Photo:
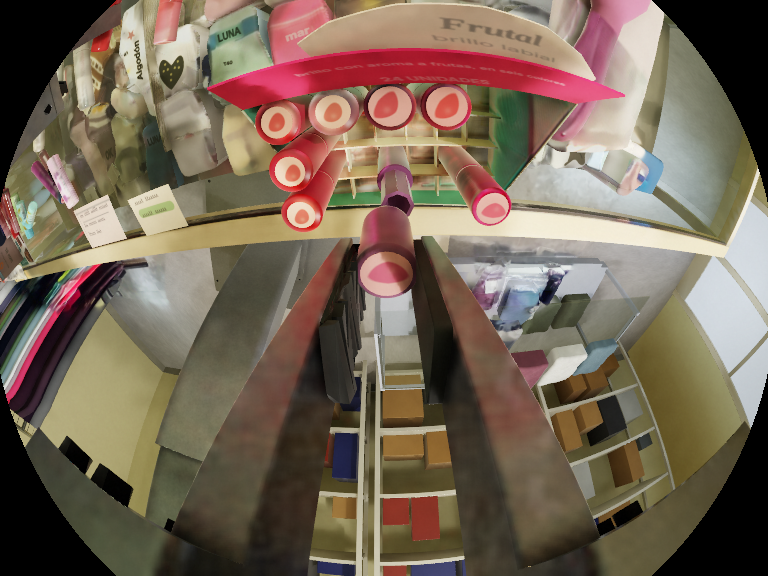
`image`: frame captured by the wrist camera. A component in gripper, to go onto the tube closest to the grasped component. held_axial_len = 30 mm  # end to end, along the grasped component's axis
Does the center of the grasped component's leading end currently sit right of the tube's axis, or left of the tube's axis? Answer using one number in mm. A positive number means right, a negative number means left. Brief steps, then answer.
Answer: Leading end at (386, 227), tube at (397, 206)
Gap along the axis ≈ 11.8 mm
Pushed straight on, it lands at (386, 212)
Its miss has a component of 11.6 px left
Scale that way ≈ 2.57 px/mm
Offset = 11.6 / 2.57 = 4.5 mm
Final answer: -4.5

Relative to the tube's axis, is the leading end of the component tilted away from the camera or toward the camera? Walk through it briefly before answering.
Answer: Leading end at (386, 227)
30 mm back along its center line: (386, 274)
If it were straight, that would be at (387, 284)
The difference has a component of 9.4 px toward the camera
At about 2.84 px/mm, that's 9.4 / 2.84 = 3.3 mm
Its rear end leans asin(3.3 / 30) = 6° that way, so its leading end points away from the camera
Final answer: Away

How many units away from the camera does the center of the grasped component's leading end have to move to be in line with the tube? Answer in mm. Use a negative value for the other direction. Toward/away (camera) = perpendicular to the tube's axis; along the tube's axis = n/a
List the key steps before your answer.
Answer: Leading end at (386, 227), tube at (397, 206)
Gap along the axis ≈ 11.8 mm
Pushed straight on, it lands at (386, 212)
Its miss has a component of 5.8 px away from the camera
Scale that way ≈ 2.27 px/mm
Offset = 5.8 / 2.27 = 2.6 mm
Final answer: -2.6

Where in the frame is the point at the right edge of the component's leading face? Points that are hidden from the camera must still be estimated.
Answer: (410, 226)

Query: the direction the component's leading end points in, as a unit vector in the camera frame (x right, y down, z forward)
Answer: [0.01, -0.60, 0.80]
